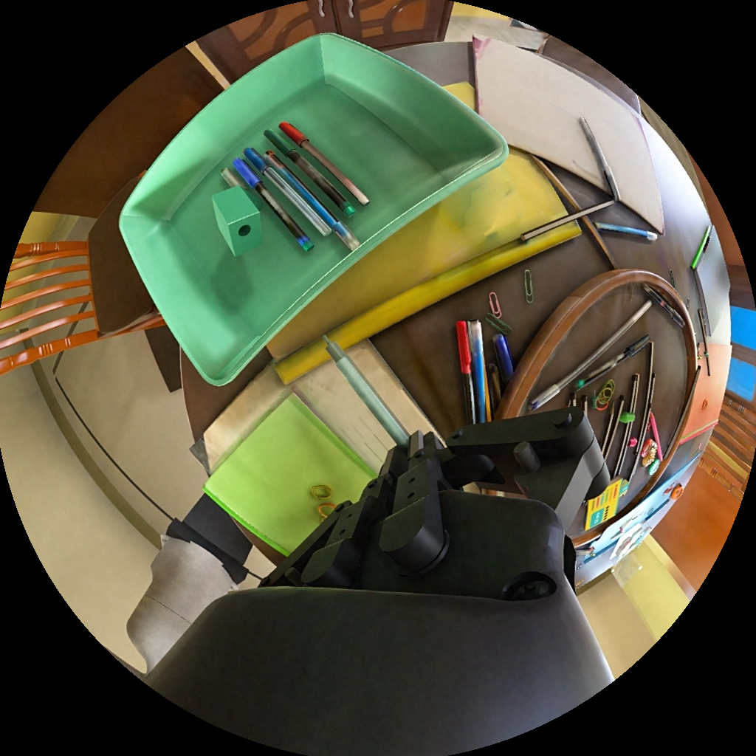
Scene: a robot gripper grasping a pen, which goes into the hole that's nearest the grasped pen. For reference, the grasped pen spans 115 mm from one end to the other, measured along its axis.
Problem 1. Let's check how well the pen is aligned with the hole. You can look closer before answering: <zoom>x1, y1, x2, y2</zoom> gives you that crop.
<zoom>170, 190, 430, 450</zoom>
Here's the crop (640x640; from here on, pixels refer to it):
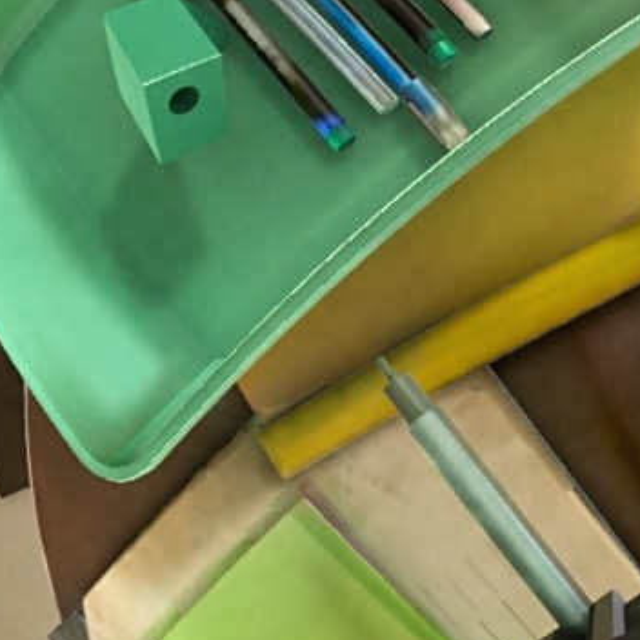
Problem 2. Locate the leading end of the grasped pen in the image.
(377, 357)
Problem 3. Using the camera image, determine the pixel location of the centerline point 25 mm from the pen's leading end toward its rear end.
(440, 440)
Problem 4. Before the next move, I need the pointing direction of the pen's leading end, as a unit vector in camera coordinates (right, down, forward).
[-0.61, -0.79, 0.02]
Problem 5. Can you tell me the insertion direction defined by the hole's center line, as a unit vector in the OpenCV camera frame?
[-0.59, -0.80, 0.09]
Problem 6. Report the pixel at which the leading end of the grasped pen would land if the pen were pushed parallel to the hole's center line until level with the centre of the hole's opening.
(204, 108)
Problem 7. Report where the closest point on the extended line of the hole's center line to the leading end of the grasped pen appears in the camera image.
(358, 357)
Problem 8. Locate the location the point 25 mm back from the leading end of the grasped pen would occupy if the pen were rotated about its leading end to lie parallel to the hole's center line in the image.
(438, 441)
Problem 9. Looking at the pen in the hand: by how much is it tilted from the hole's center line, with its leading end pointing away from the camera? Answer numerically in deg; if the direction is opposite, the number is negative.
-4.0
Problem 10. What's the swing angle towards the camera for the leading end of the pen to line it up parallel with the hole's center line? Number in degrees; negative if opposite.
-4.0
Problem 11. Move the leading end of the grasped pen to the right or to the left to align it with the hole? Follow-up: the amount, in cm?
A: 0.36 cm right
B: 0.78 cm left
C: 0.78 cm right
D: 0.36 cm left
D
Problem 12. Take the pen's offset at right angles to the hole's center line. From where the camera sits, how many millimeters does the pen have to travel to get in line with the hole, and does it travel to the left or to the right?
3.6 mm, to the left
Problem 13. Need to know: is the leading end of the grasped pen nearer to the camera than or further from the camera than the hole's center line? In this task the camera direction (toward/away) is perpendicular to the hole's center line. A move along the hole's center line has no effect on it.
Further
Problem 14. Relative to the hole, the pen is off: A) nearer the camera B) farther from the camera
B
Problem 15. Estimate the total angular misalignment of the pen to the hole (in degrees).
4.2
